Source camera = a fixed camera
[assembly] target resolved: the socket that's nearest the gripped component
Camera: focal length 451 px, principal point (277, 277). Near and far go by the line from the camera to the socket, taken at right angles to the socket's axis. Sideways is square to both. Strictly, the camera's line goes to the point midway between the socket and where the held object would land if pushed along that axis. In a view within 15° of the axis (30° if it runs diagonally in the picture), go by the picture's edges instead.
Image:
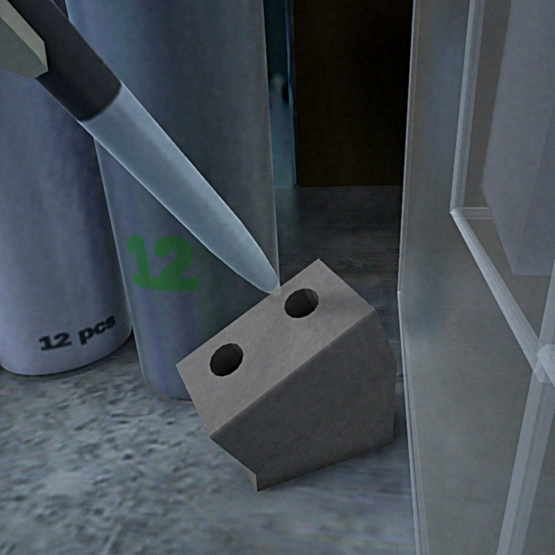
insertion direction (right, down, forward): [0.37, 0.62, 0.69]
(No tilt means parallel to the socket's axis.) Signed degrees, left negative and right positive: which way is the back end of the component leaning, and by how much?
-7°
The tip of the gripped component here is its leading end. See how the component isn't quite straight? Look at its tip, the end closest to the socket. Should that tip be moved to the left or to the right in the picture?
Left
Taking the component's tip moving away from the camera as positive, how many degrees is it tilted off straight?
6°
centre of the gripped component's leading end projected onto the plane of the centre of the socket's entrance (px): (286, 306)
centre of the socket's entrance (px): (301, 302)
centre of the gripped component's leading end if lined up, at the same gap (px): (292, 288)
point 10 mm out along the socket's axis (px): (289, 282)
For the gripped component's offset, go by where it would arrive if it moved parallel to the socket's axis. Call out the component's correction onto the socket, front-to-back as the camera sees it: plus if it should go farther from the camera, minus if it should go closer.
-1.9 mm
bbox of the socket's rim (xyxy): [284, 288, 318, 318]
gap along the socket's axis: 7.4 mm
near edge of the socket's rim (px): (308, 315)
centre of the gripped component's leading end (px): (277, 292)
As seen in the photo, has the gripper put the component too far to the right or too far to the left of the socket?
It has put it too far to the left.
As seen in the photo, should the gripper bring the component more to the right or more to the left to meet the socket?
It should bring it more to the right.
